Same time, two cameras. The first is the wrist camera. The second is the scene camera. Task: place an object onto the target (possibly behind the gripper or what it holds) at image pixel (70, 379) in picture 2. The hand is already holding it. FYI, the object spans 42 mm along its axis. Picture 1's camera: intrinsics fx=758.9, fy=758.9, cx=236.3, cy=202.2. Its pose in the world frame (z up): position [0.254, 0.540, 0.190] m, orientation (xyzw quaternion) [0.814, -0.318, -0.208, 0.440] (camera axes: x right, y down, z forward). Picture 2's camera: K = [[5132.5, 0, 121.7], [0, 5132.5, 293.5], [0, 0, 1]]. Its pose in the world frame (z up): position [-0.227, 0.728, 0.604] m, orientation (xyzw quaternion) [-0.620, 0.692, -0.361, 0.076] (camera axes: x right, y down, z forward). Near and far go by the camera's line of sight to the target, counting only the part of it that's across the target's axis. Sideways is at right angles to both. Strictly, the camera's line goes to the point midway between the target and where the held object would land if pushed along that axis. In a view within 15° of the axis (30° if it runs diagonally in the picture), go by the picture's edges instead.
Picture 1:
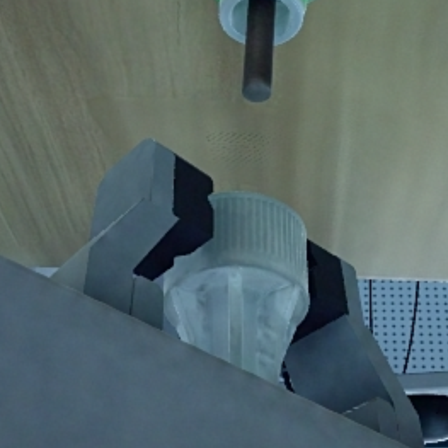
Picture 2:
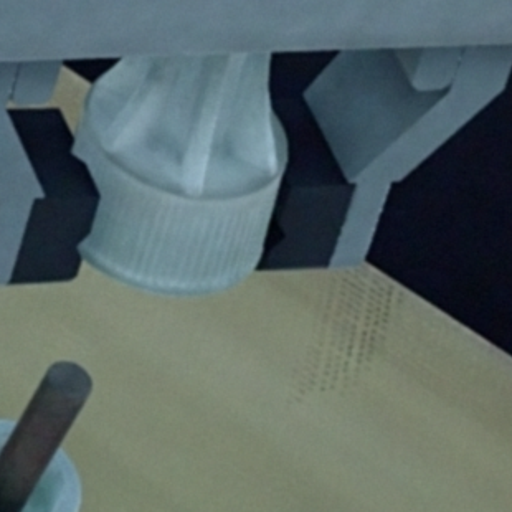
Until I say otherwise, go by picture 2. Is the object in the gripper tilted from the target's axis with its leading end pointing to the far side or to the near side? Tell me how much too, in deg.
near side, 5 deg
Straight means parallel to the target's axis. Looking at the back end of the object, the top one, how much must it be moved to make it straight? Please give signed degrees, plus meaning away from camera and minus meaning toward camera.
-5°
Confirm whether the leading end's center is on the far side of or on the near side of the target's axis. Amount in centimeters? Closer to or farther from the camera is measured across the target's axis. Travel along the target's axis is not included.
near side, 0.3 cm
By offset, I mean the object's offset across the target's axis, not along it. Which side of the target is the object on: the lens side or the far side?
the lens side
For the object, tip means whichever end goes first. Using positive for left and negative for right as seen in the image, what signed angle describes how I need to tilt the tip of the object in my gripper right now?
10°
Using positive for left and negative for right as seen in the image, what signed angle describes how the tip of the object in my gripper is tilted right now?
-10°
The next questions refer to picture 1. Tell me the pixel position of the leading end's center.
(235, 237)
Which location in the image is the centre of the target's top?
(256, 93)
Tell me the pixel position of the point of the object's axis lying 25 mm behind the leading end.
(236, 343)
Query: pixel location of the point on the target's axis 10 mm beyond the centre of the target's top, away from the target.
(254, 128)
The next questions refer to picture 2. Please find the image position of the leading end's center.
(156, 225)
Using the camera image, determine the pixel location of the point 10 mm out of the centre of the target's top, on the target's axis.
(95, 336)
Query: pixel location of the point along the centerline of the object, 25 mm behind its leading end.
(200, 83)
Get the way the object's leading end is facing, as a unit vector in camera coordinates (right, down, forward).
[-0.22, 0.73, 0.65]
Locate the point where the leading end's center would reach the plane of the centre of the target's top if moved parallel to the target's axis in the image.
(61, 390)
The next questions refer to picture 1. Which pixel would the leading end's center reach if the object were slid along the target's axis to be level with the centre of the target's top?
(245, 93)
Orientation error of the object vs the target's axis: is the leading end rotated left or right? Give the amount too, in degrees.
left, 4 deg
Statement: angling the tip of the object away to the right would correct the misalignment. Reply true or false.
true
